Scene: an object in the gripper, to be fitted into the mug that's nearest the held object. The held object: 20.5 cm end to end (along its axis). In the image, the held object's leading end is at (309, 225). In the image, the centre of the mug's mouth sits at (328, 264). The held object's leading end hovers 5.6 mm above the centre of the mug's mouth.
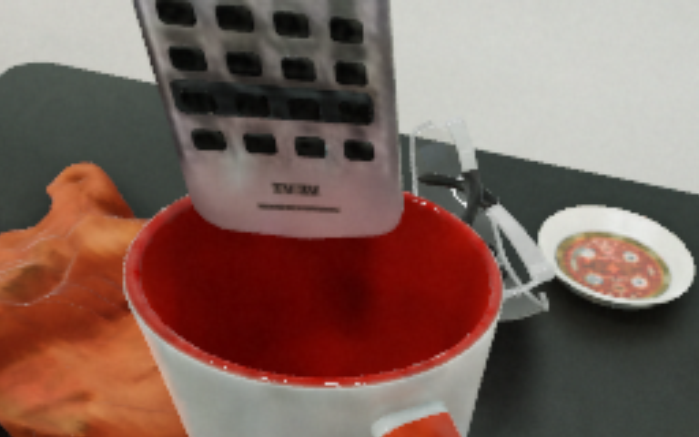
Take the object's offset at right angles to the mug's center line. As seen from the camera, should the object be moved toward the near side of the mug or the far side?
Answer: near

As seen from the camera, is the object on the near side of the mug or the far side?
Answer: far

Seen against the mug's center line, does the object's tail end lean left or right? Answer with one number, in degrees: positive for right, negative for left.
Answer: -4

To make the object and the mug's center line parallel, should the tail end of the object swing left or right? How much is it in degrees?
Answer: right, 4 degrees
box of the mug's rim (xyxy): [137, 177, 493, 376]
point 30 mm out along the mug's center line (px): (322, 156)
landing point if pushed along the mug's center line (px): (311, 244)
